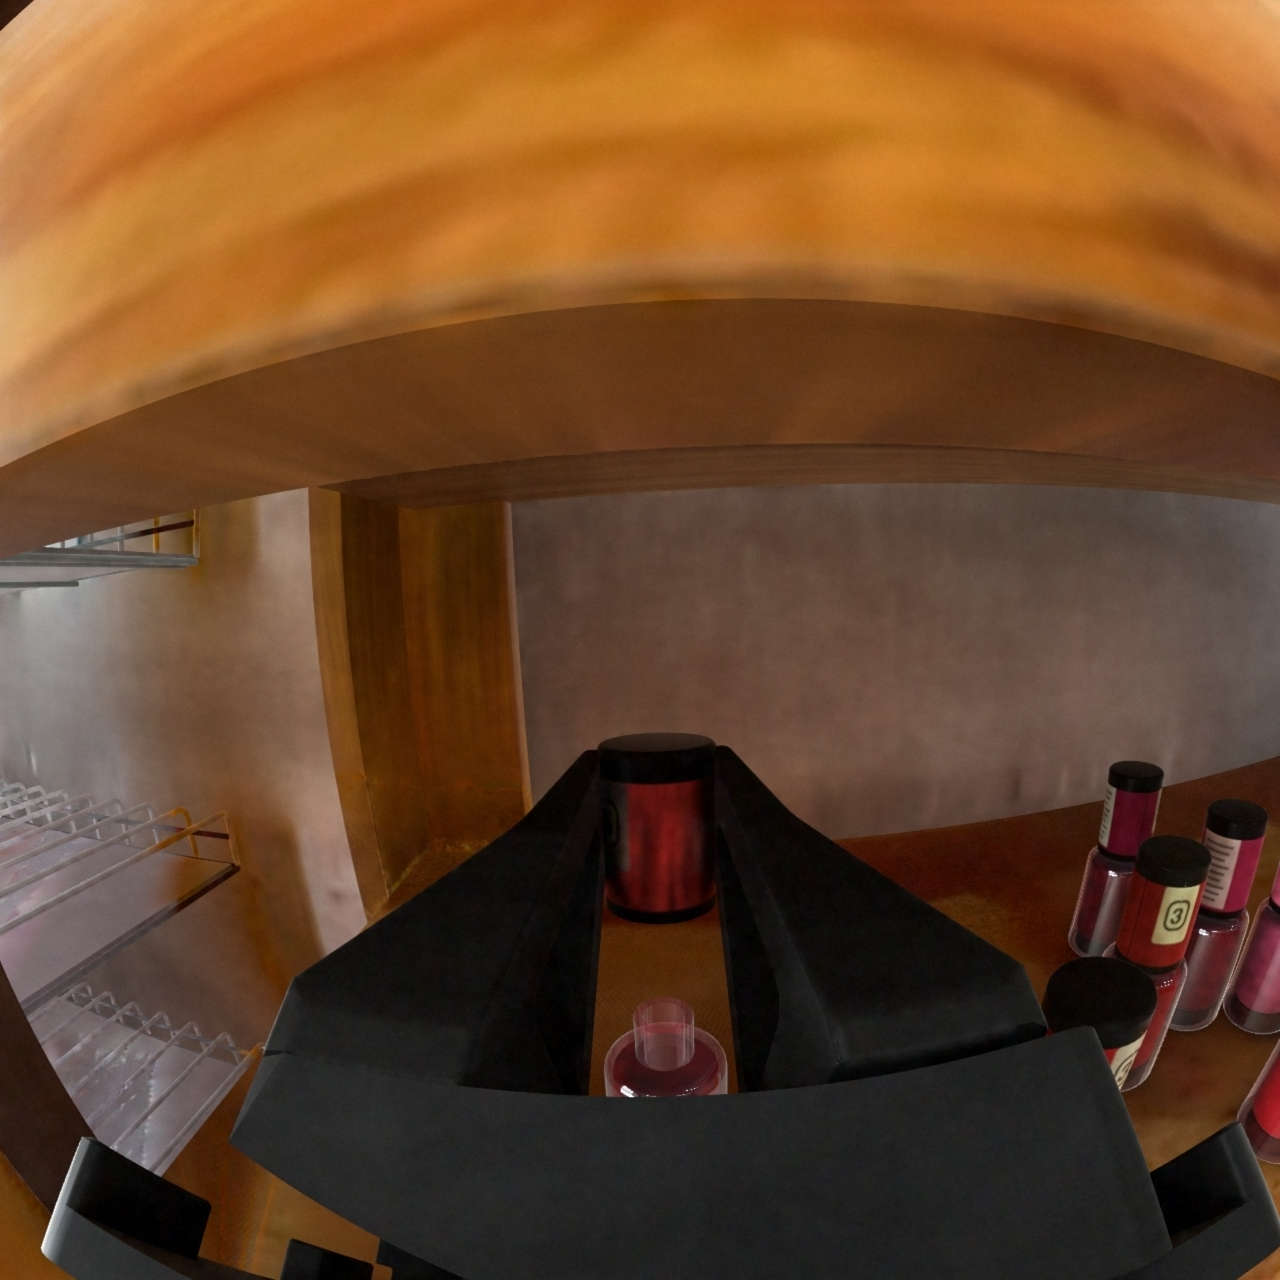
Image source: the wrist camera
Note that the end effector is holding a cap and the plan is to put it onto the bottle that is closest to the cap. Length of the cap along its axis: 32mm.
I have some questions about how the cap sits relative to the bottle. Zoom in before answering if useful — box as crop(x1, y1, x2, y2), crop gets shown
crop(430, 670, 880, 1120)
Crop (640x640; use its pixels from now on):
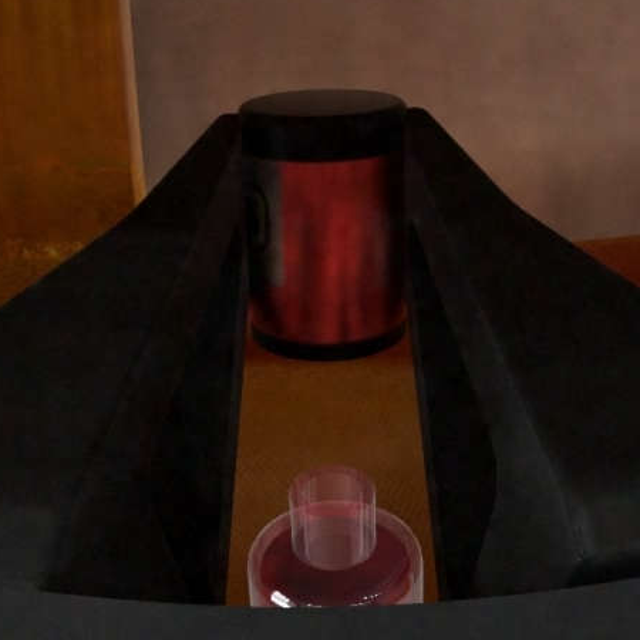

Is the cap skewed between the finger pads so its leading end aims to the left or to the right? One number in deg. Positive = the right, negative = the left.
0
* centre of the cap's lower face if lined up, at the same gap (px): (324, 326)
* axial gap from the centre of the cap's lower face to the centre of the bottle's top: 30.1 mm
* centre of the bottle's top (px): (332, 490)

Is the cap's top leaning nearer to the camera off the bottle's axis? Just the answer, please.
no

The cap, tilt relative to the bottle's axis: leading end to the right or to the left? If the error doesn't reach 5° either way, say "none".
none
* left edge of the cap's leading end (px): (249, 328)
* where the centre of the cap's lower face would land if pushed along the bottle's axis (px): (335, 491)
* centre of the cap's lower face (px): (328, 327)

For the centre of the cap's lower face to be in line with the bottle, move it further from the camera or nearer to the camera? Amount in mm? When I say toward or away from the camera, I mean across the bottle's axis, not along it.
further, 0.3 mm
